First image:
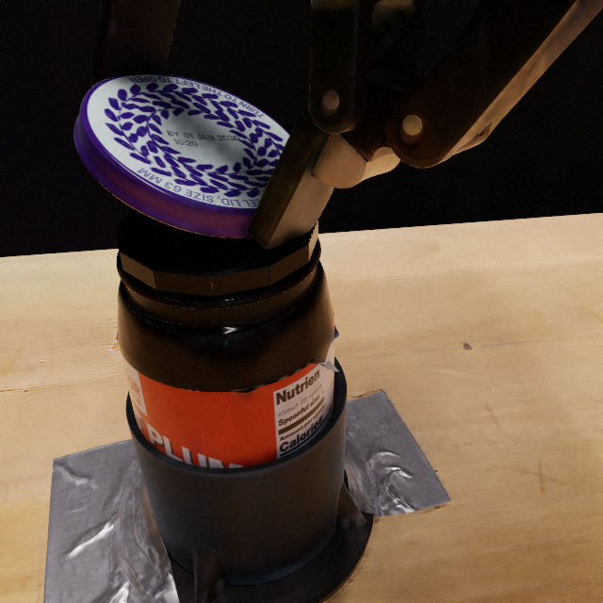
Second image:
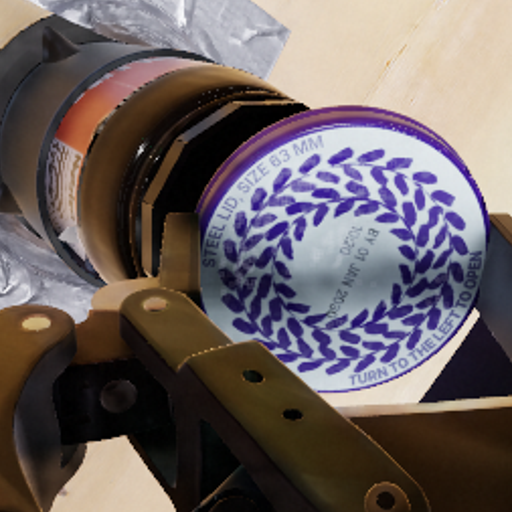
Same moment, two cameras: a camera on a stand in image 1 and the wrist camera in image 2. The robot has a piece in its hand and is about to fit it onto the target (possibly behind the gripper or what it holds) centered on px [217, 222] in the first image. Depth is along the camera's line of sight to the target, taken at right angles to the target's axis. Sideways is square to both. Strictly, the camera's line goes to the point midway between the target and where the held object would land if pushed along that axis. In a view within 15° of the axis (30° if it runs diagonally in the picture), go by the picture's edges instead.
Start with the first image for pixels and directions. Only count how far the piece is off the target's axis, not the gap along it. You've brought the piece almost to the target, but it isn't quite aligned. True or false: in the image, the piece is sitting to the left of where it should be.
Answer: True

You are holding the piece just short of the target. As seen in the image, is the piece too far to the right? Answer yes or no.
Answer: No

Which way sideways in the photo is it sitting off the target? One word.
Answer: left

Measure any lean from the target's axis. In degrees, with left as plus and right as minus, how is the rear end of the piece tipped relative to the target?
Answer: -21°

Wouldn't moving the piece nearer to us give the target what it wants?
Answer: Yes

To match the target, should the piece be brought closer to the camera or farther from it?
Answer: Closer

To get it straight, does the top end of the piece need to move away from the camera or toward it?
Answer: Away

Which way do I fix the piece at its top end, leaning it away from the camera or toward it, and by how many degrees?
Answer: Away from the camera, 13°
